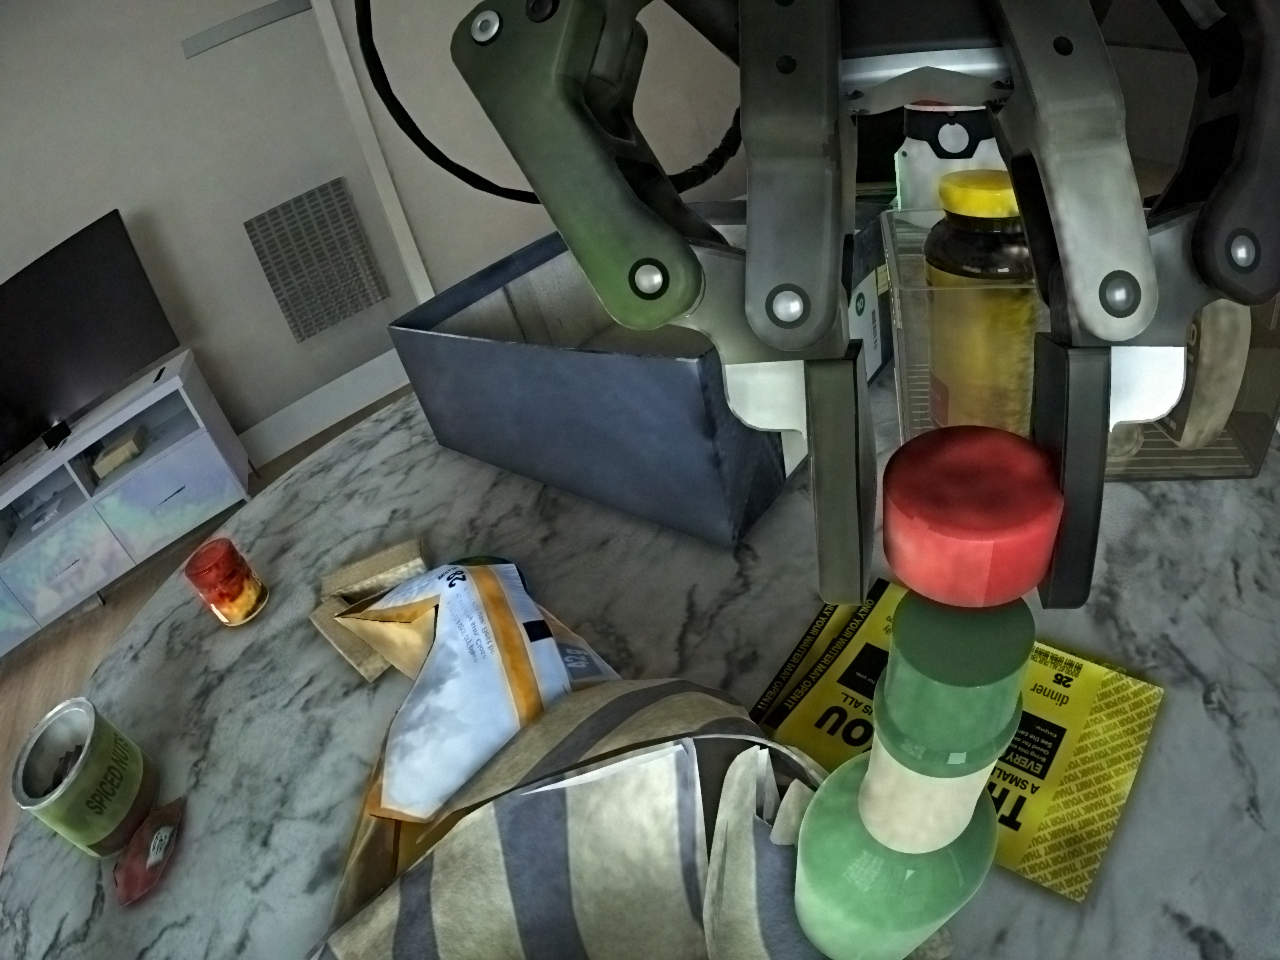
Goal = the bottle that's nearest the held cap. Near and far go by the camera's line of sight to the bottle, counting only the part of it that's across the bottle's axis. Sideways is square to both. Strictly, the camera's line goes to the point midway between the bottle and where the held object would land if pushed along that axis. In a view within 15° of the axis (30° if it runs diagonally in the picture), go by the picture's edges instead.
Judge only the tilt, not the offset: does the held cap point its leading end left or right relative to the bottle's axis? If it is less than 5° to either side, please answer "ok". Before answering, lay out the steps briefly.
Leading end at [968, 542]
10 mm back along its center line: [973, 490]
If it were straight, that would be at [973, 490]
The difference has a component of 0.1 px left
At about 6.9 px/mm, that's 0.1 / 6.9 = 0.0 mm
Its rear end leans asin(0.0 / 10) = 0° that way
Answer: ok

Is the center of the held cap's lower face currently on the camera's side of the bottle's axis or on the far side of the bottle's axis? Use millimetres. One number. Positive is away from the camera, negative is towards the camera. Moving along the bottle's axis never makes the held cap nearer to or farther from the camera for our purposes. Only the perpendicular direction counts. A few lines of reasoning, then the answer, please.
Leading end at [968, 542], bottle at [964, 625]
Gap along the axis ≈ 2.9 mm
Pushed straight on, it lands at [966, 556]
Its miss has a component of 67.8 px away from the camera
Scale that way ≈ 5.07 px/mm
Offset = 67.8 / 5.07 = 13.4 mm
Answer: 13.4
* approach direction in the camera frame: [0.24, 0.79, 0.57]
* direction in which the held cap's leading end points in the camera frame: [0.24, 0.78, 0.57]
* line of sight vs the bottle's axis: 40°
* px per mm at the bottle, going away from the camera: 5.6
